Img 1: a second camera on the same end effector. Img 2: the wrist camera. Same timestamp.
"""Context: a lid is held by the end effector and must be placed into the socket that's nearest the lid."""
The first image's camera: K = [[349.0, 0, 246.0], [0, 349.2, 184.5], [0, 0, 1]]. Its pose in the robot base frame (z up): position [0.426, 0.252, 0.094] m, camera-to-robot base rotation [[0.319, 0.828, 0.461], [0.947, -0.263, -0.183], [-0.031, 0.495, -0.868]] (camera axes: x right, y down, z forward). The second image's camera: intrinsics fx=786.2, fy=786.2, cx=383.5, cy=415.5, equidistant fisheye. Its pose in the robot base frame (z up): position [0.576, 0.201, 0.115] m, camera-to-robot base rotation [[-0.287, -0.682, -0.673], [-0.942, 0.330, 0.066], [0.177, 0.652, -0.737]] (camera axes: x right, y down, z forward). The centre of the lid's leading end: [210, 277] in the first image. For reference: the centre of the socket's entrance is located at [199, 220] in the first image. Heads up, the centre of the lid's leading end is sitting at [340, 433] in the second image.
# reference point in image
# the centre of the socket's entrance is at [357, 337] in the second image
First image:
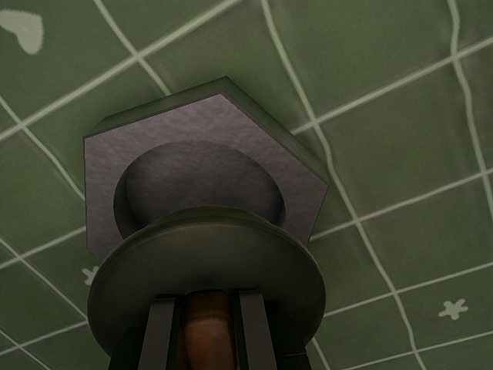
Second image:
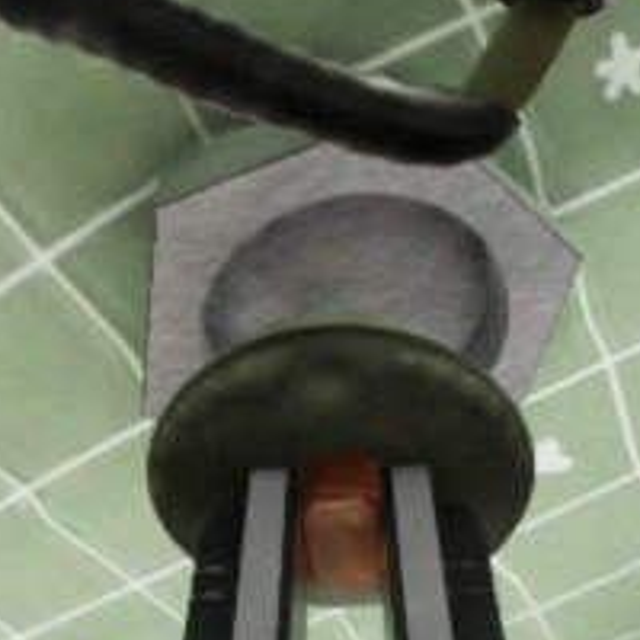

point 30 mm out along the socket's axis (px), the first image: [183, 283]
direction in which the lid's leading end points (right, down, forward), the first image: [-0.10, -0.49, 0.87]
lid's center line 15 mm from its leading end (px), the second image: [341, 502]
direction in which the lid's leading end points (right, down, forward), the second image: [-0.05, -0.67, 0.75]
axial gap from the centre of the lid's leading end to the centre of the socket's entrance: 27.0 mm
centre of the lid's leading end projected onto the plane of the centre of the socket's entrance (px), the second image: [321, 337]
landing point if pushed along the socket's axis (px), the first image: [219, 221]
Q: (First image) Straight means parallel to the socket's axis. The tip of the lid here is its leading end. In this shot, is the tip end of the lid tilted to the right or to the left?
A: It's tilted to the left.
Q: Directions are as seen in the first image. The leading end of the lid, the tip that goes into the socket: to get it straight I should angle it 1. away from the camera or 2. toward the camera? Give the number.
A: 2
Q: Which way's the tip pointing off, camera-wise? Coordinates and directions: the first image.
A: Away from the camera.
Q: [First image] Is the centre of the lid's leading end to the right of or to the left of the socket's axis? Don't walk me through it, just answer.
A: right
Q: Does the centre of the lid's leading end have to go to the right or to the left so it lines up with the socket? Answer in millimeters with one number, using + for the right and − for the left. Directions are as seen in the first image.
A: -6.9
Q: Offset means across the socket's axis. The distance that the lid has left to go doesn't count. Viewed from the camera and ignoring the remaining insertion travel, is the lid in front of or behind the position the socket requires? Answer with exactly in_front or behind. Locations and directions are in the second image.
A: in_front
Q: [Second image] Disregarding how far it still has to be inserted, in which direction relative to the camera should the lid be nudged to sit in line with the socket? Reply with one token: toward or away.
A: away
